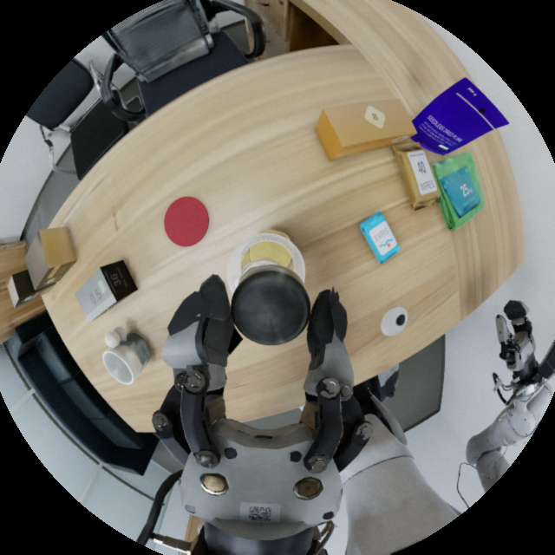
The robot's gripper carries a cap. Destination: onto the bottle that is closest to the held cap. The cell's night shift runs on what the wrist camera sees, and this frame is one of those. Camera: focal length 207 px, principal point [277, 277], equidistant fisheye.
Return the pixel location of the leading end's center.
[271, 299]
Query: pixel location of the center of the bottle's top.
[263, 291]
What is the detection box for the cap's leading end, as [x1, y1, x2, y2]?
[236, 264, 307, 330]
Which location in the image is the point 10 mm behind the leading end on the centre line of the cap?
[271, 306]
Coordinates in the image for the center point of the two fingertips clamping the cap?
[273, 289]
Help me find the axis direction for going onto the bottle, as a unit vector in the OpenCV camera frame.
[0.00, -0.25, 0.97]
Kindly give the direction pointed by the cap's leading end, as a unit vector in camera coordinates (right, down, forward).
[0.01, -0.26, 0.97]
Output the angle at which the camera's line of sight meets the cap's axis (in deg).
21
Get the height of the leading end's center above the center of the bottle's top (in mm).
18
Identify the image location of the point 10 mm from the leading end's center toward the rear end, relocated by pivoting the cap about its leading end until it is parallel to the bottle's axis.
[271, 306]
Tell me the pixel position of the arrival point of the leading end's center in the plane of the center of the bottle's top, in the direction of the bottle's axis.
[272, 289]
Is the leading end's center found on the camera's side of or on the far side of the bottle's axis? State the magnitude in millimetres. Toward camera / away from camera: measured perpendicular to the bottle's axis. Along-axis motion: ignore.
2 mm to the camera's side
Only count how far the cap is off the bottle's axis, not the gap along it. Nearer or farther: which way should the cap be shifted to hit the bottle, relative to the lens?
Farther
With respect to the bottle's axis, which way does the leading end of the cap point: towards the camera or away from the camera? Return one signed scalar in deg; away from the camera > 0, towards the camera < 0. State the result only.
-1
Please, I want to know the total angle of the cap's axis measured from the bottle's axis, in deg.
1
